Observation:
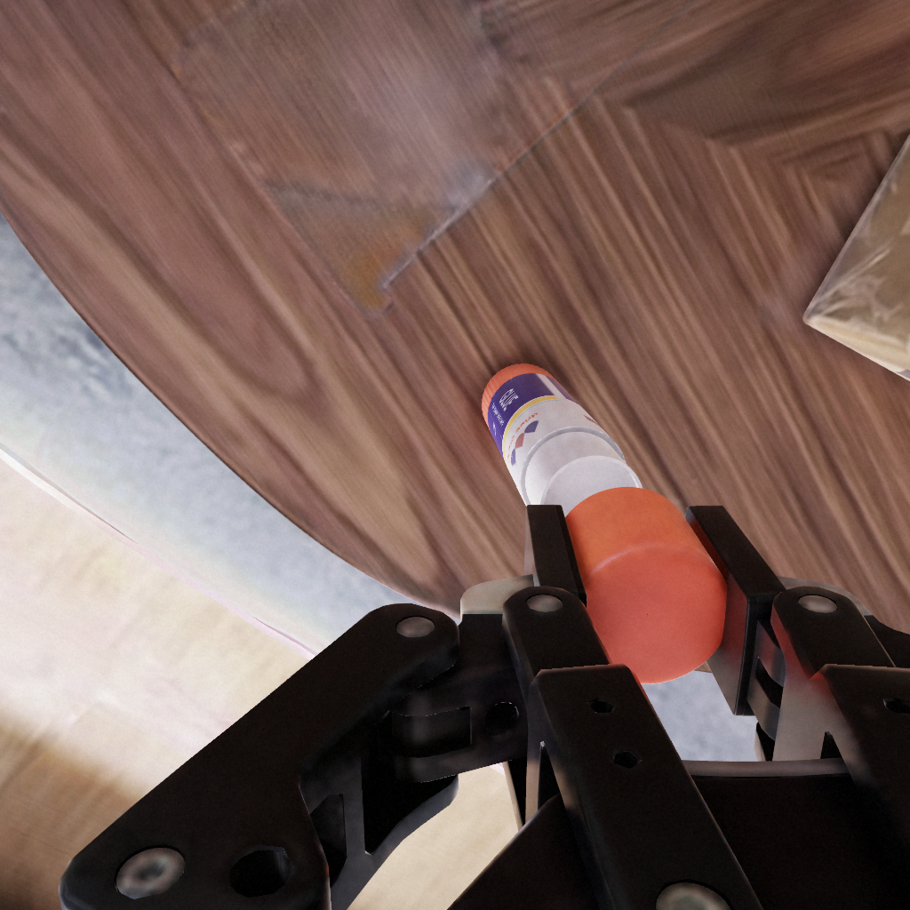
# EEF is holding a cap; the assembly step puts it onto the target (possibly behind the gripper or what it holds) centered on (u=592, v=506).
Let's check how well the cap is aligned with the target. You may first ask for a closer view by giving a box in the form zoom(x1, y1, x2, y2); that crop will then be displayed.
zoom(430, 350, 740, 660)
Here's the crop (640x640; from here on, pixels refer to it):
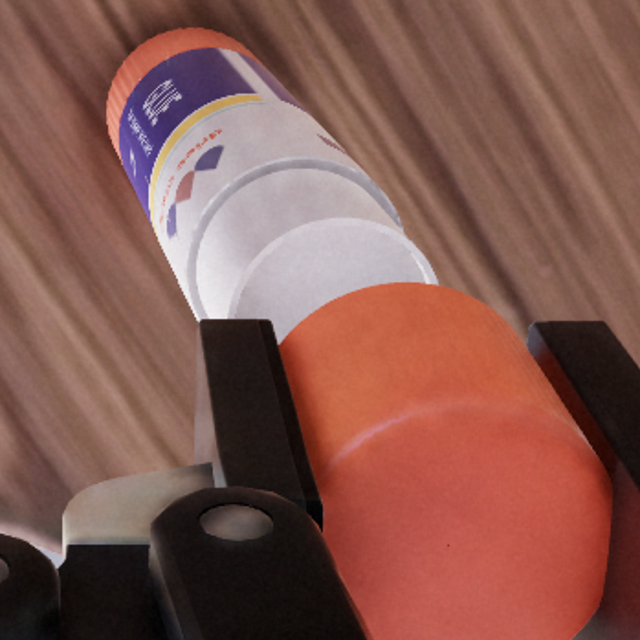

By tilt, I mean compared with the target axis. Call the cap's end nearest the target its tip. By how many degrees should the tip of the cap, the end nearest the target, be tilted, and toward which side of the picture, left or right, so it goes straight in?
4° to the left

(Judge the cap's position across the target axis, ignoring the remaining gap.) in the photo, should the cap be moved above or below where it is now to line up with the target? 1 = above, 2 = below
2

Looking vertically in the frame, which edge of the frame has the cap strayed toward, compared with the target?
The top edge

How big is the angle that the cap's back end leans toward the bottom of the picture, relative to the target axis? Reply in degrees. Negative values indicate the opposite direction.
1

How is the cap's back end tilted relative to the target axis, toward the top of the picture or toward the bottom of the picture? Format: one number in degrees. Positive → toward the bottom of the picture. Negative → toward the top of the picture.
1
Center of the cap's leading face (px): (396, 416)
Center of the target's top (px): (335, 322)
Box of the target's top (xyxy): [226, 217, 443, 424]
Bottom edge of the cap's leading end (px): (387, 544)
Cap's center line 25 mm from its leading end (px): (457, 549)
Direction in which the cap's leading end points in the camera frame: [-0.01, -0.32, 0.95]
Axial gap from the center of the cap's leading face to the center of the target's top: 27.9 mm
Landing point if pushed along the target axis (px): (325, 312)
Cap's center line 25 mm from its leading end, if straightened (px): (481, 541)
